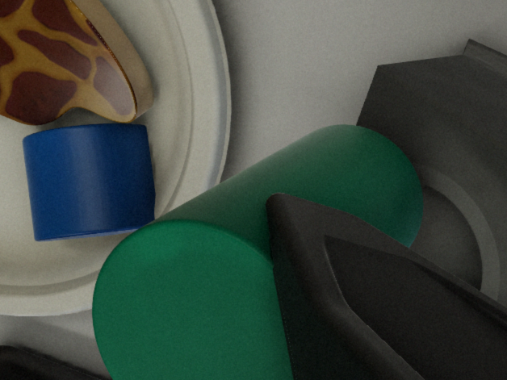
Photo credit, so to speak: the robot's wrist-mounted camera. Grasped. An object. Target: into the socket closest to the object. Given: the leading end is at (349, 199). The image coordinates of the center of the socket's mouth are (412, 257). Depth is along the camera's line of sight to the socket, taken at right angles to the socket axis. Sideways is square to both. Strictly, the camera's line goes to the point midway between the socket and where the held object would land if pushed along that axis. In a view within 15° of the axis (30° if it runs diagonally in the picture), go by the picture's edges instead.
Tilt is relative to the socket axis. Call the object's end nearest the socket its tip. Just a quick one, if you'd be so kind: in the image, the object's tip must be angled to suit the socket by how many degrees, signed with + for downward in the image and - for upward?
+11°
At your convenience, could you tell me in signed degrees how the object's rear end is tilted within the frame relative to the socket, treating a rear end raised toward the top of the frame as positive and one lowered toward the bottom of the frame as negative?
-11°
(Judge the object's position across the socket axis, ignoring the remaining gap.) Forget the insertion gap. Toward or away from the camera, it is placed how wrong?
Too far away from the camera
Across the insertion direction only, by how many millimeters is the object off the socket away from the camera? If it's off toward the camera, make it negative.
+1 mm
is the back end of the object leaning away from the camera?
no
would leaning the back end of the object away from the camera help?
yes
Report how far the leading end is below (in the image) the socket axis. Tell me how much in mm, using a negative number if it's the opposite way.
-15
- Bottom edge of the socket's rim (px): (443, 331)
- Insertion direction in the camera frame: [0.61, -0.19, 0.77]
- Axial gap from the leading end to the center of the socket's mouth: 10 mm
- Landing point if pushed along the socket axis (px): (378, 189)
